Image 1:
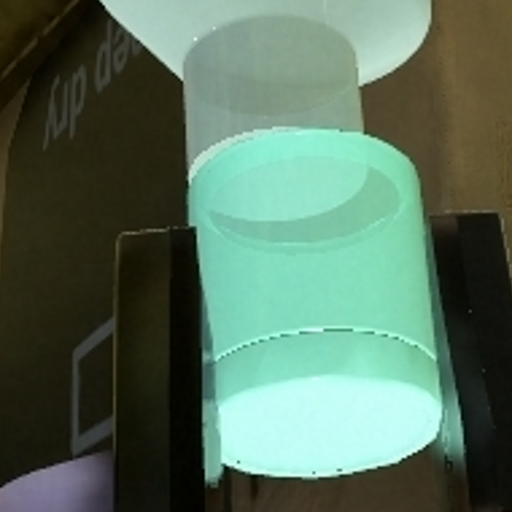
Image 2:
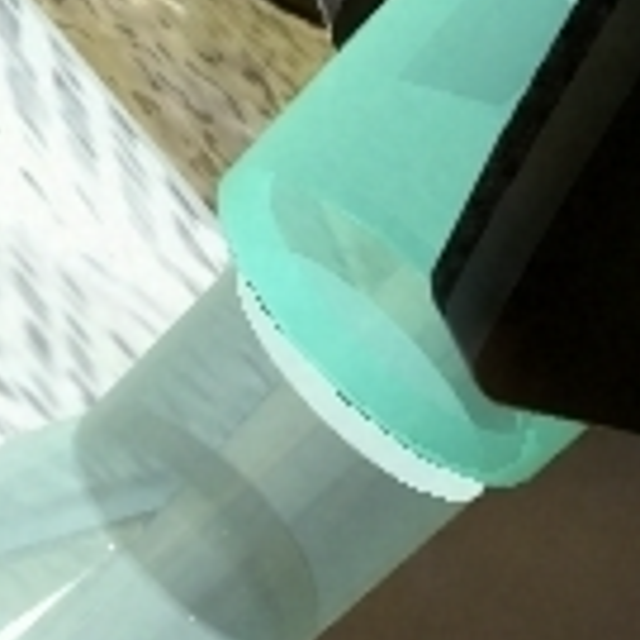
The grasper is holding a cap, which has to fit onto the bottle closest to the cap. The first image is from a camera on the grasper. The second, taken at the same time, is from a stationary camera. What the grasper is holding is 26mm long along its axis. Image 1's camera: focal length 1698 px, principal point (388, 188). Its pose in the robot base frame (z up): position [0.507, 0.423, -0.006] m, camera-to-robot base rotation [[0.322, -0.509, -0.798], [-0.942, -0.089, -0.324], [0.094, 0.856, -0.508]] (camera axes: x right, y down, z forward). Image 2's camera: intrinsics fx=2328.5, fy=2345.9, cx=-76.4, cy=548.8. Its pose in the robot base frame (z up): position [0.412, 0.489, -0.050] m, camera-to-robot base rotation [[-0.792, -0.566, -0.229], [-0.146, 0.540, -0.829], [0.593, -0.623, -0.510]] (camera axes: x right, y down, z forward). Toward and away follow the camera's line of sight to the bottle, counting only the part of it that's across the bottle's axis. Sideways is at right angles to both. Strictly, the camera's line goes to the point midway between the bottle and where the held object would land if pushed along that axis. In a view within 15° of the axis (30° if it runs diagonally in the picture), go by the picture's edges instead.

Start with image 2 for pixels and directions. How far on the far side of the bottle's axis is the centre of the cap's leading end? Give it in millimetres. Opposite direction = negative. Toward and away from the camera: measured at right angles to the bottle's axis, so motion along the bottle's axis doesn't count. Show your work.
Image 2: leading end at (376, 324), bottle at (362, 369)
Image 1: leading end at (303, 189), bottle at (278, 176)
Let g be the gap along the axis, d the offset away from image 2's camera, and s the offset downward in image 2
s ≈ -1.2 mm
In image 2 it looks 2.1 mm out along the axis: 0.94 g + 0.34 d = 2.1
In image 1 it looks 2.3 mm across the axis (right is positive): 0.79 d - 0.62 s = 2.3
Solving: g = 1.5 mm, d = 2.0 mm
Answer: 2.0
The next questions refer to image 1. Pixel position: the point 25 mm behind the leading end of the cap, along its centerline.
(321, 427)
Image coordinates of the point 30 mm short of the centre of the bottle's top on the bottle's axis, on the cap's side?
(299, 464)
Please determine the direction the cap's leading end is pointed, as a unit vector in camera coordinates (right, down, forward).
[-0.09, -0.85, 0.51]
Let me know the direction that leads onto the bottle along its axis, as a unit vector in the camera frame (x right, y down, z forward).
[-0.09, -0.86, 0.51]
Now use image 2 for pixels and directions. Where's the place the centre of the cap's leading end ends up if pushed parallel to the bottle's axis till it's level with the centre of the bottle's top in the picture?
(357, 343)
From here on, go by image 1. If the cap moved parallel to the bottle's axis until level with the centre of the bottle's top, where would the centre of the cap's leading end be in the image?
(302, 176)
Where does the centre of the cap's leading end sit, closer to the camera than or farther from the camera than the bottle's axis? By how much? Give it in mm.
Farther, 0.4 mm
